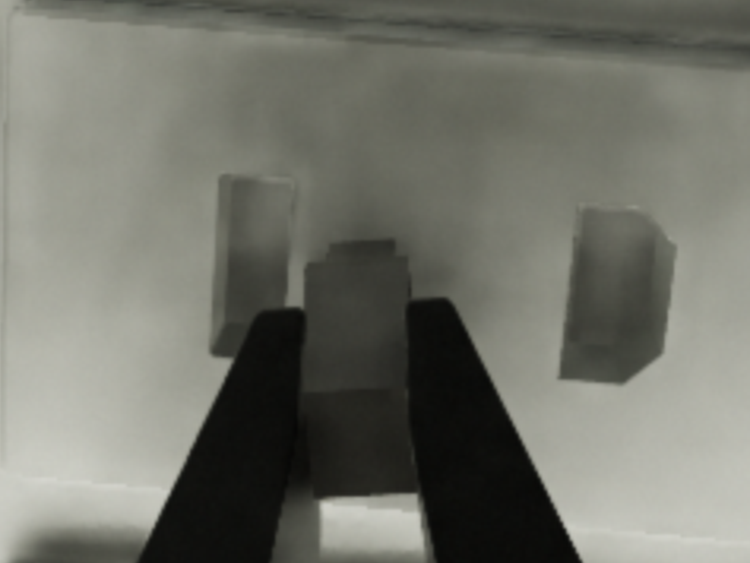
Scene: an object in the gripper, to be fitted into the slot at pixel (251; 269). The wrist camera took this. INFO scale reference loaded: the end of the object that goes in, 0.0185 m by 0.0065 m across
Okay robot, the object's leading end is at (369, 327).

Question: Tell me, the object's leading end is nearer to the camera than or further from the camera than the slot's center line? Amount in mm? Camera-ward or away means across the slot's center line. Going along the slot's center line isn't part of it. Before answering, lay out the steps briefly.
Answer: Leading end at (369, 327), slot at (251, 269)
Gap along the axis ≈ 2.0 mm
Pushed straight in, it lands at (370, 321)
Its miss has a component of 21.2 px further from the camera
Scale that way ≈ 9.34 px/mm
Offset = 21.2 / 9.34 = 2.3 mm
So: Further, 2.3 mm
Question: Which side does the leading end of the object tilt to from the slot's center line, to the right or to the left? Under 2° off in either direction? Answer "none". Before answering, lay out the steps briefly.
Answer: Leading end at (369, 327)
20 mm back along its center line: (362, 413)
If it were straight, that would be at (359, 407)
The difference has a component of 4.5 px to the right
At about 11.51 px/mm, that's 4.5 / 11.51 = 0.4 mm
Its tail end leans asin(0.4 / 20) = 1° that way, so its leading end points to the left
So: none
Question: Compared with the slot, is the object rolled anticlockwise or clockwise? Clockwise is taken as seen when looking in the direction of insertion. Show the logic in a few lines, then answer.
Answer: Across its leading end, its midline runs from (337, 330) to (401, 325)
Matched to the slot, that would run from (337, 325) to (401, 330)
So it's rolled about 9° anticlockwise
So: Anticlockwise
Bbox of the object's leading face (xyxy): [329, 238, 408, 414]
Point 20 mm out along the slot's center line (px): (223, 338)
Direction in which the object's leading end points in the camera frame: [0.04, -0.26, 0.97]
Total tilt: 2°
